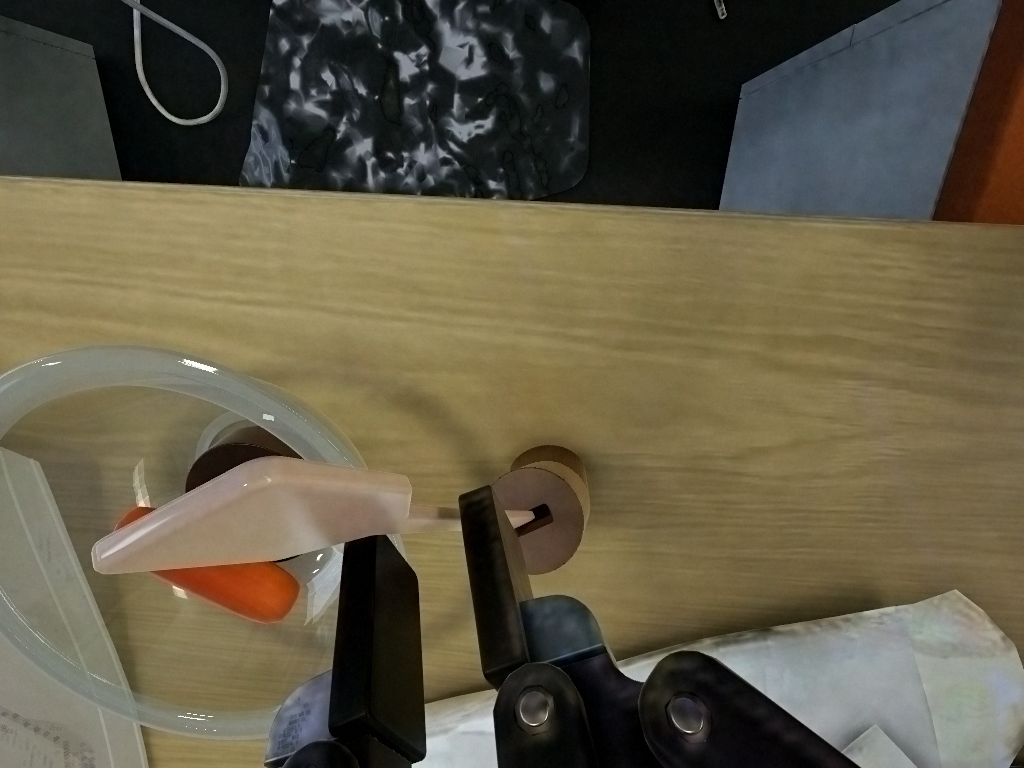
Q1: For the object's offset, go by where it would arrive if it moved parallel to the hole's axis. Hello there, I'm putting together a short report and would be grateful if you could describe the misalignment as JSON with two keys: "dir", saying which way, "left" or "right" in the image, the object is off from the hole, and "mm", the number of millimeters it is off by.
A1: {"dir": "left", "mm": 3.0}
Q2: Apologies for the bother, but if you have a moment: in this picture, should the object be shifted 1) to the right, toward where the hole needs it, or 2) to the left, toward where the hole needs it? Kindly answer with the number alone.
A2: 1
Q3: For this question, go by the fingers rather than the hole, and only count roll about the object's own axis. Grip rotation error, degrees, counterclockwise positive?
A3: +5°
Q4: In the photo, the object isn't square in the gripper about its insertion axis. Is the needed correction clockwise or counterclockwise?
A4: Clockwise
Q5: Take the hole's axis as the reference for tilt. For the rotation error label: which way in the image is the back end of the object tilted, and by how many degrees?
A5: Left, 3°
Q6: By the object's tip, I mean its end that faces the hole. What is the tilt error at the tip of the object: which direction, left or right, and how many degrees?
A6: Right, 3°
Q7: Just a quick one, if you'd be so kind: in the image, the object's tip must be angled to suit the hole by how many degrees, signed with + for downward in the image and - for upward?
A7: -9°
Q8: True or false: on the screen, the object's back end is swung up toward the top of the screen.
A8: True
